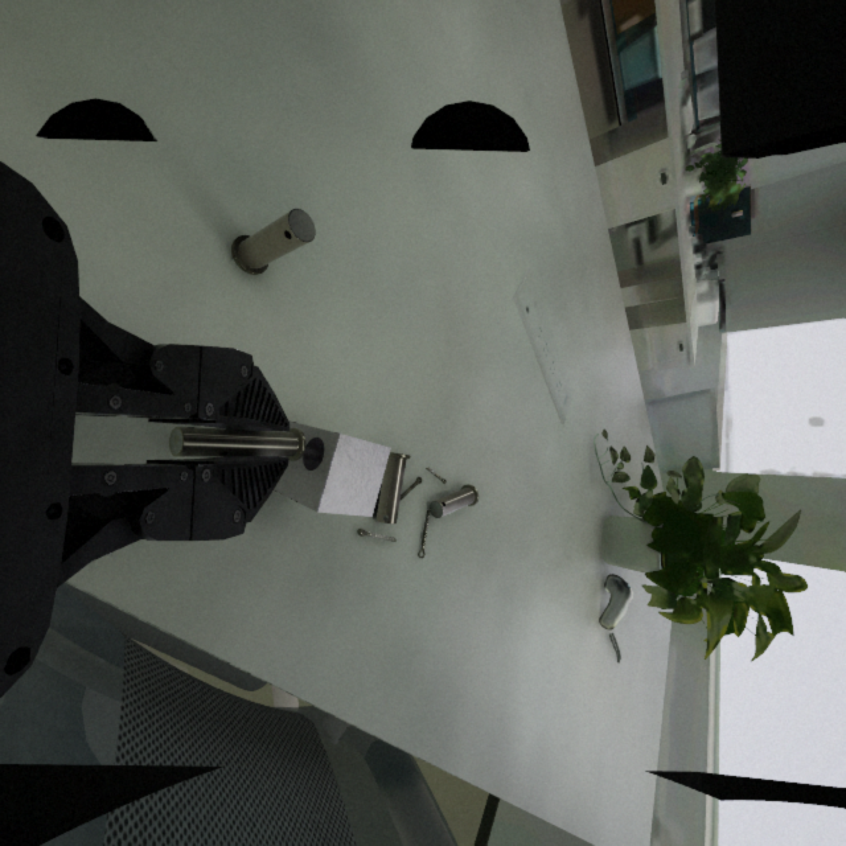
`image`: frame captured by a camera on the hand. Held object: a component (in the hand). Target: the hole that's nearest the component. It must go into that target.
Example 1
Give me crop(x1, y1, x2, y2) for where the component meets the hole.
crop(140, 320, 360, 540)
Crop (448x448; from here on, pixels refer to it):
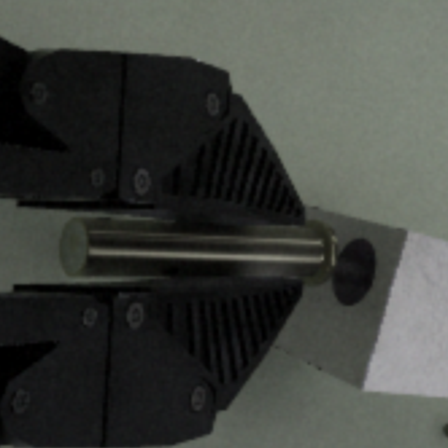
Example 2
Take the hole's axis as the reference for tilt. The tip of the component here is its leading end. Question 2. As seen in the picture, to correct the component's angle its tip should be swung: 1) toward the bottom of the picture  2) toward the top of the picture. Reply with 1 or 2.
1
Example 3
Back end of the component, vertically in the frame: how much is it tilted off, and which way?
10°, down
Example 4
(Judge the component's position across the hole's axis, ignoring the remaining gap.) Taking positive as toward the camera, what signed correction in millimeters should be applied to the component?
+4.1 mm
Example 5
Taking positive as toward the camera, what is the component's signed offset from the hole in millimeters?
-4.1 mm
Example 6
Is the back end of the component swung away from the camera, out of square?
No
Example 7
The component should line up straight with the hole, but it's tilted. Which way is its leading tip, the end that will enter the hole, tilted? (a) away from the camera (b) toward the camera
a
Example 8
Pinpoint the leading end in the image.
(317, 252)
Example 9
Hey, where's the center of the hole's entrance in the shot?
(353, 271)
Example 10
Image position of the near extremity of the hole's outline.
(374, 276)
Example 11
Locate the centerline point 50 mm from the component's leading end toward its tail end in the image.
(136, 248)
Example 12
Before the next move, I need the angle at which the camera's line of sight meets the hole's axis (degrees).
55 deg
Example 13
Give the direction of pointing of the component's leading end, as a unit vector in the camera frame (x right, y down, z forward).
[0.56, 0.06, 0.82]
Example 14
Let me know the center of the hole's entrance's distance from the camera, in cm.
23.9 cm
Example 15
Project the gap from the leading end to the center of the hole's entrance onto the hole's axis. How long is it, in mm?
10.4 mm
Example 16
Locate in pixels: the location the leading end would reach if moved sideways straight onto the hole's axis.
(322, 265)
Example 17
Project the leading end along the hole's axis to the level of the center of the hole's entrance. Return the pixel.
(348, 259)
